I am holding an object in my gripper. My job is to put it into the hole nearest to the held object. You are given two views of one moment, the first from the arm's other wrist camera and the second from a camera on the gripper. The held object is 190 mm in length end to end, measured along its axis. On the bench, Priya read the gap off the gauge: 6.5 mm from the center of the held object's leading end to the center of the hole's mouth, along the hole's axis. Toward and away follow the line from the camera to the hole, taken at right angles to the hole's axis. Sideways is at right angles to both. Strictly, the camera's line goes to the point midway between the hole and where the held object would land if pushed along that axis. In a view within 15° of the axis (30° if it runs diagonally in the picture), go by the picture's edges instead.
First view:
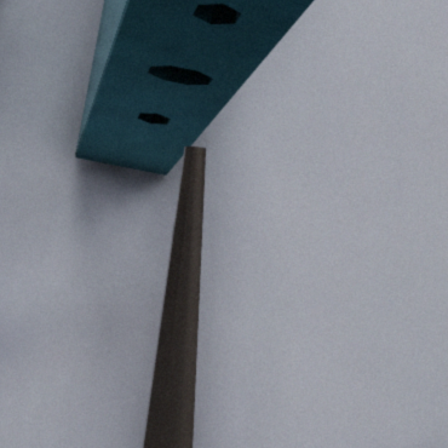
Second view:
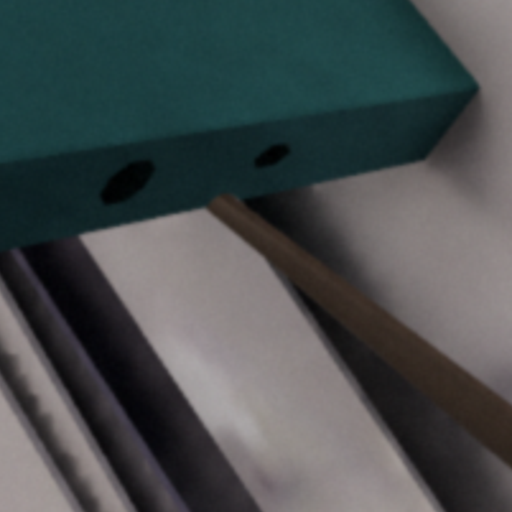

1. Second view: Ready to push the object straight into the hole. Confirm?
Not yet. Swing the object's tail end 12° left and 3° towards the camera, pivoting on its leading end. Shift the object 5.3 mm left. Then push it straight in.
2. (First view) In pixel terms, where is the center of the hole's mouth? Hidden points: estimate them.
(179, 75)
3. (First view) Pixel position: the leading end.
(195, 147)
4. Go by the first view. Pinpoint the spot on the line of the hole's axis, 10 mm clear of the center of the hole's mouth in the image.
(166, 163)
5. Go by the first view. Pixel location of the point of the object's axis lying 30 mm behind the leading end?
(169, 421)
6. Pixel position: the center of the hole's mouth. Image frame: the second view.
(127, 182)
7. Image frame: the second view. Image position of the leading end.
(218, 201)
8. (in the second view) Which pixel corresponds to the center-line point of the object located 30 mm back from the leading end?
(452, 389)
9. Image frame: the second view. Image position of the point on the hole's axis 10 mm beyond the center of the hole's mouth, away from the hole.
(187, 258)
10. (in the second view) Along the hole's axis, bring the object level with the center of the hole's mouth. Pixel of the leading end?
(180, 153)
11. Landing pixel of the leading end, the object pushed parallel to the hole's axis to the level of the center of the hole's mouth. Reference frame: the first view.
(203, 93)
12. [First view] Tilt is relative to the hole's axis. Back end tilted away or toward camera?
away
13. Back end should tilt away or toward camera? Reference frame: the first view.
toward
